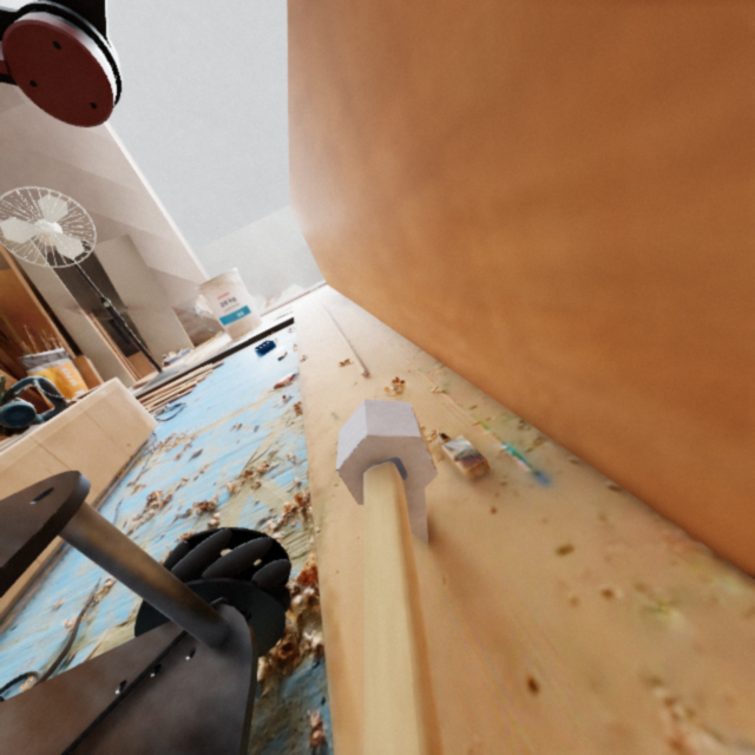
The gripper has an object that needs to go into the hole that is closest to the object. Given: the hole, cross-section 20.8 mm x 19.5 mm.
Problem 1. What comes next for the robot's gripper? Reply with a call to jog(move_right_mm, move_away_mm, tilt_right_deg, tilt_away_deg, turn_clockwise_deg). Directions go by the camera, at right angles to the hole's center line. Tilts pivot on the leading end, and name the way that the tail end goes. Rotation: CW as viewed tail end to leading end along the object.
jog(3.0, 2.6, 2, 5, 1)

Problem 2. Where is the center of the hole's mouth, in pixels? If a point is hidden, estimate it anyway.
(388, 473)

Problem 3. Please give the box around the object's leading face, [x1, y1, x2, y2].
[363, 458, 402, 490]

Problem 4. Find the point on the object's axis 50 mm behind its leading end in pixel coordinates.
(389, 547)

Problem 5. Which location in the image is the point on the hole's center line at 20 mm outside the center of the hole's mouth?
(391, 498)

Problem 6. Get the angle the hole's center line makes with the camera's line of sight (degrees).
42°

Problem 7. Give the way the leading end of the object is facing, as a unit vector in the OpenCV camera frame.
[-0.03, -0.36, 0.93]

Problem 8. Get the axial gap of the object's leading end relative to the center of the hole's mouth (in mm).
3.8 mm

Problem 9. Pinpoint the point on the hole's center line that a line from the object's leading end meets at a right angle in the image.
(388, 477)

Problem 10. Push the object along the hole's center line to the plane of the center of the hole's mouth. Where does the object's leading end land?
(382, 470)
